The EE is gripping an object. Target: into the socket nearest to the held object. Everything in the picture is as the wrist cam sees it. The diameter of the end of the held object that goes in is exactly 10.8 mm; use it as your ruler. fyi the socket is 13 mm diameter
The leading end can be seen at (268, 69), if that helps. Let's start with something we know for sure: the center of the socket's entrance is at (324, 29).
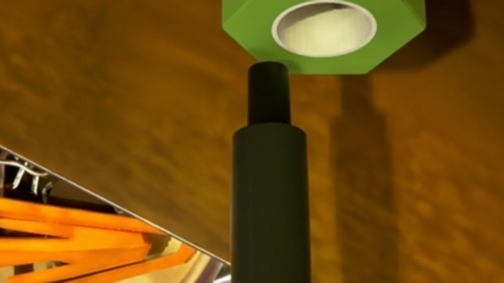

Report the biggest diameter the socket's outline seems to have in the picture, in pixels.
95 px
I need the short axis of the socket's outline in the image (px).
52 px
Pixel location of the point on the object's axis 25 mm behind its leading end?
(270, 240)
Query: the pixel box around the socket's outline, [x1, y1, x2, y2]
[276, 2, 371, 54]
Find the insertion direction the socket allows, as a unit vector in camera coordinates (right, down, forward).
[0.00, -0.94, 0.33]
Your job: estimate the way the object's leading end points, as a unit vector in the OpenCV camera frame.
[0.00, -0.97, 0.25]
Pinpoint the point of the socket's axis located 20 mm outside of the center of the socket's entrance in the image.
(327, 162)
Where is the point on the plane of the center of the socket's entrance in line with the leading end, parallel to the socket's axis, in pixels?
(268, 49)
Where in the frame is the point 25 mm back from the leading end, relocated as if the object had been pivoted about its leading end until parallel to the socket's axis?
(269, 235)
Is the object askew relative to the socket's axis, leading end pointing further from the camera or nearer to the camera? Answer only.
Nearer
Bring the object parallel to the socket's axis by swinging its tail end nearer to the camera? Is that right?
Yes
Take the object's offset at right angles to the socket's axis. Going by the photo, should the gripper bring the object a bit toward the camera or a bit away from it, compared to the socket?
A bit toward the camera, 5 mm.
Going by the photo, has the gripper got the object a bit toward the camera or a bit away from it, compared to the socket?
A bit away from the camera, 5 mm.
